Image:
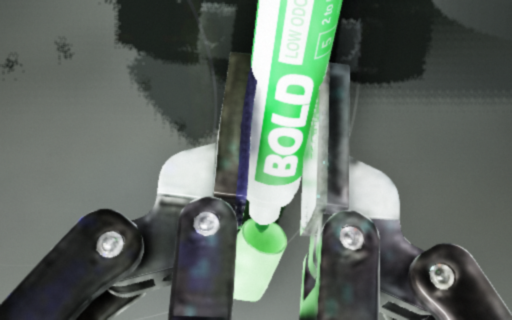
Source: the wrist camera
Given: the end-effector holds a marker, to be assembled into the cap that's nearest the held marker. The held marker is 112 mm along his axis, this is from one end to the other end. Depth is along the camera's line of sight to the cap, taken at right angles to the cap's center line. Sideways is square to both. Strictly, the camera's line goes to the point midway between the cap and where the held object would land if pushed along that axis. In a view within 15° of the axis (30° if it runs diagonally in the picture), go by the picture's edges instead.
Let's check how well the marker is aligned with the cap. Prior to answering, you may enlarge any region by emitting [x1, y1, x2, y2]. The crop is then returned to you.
[210, 170, 330, 290]
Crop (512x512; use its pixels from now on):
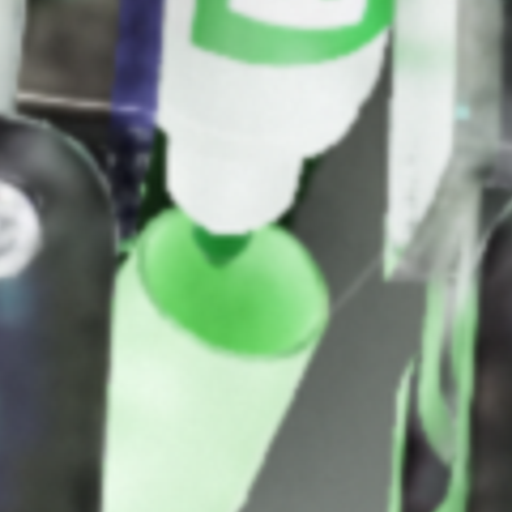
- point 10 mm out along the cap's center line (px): (279, 191)
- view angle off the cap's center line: 45 degrees
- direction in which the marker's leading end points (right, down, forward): [-0.10, 0.71, 0.69]
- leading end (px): (217, 260)
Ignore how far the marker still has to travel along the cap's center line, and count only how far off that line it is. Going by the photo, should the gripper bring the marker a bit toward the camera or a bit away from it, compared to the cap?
A bit away from the camera, 2.0 mm.
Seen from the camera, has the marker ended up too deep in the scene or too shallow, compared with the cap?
Too shallow
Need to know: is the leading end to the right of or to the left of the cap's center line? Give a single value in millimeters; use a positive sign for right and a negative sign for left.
-1.7
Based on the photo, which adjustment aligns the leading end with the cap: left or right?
right
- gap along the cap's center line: 3.1 mm
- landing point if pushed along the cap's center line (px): (203, 286)
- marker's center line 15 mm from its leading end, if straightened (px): (288, 121)
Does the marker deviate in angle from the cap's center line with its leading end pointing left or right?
right
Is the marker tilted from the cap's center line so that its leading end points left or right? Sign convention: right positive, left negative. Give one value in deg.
+11
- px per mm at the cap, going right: 13.6
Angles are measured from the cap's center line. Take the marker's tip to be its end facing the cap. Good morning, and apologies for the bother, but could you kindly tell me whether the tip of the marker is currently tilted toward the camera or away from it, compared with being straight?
Away
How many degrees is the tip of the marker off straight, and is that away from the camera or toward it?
7°, away from the camera
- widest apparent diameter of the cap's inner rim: 185 px
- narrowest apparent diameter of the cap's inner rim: 130 px
